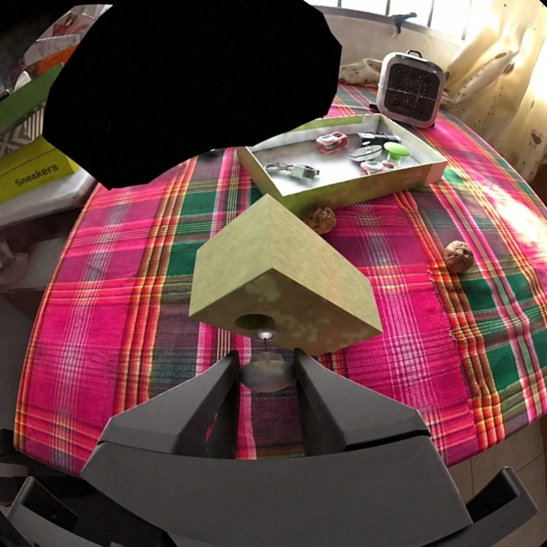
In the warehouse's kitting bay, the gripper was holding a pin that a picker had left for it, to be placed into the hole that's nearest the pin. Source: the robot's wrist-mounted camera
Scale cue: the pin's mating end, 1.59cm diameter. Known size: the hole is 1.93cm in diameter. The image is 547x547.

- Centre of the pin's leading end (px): [264, 331]
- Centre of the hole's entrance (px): [254, 322]
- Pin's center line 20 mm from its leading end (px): [266, 369]
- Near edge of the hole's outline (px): [253, 313]
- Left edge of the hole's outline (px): [234, 323]
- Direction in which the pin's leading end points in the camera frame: [-0.06, -0.78, 0.63]
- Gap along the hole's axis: 2.6 mm
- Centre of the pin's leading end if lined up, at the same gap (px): [254, 327]
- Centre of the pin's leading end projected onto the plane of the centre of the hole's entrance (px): [264, 327]
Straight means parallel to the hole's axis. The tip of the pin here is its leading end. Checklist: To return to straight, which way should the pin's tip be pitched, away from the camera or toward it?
The tip should be pitched 4.7° toward the camera.
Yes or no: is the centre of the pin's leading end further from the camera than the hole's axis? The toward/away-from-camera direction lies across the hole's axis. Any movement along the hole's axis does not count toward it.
Yes
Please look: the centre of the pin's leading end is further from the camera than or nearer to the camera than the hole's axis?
Further
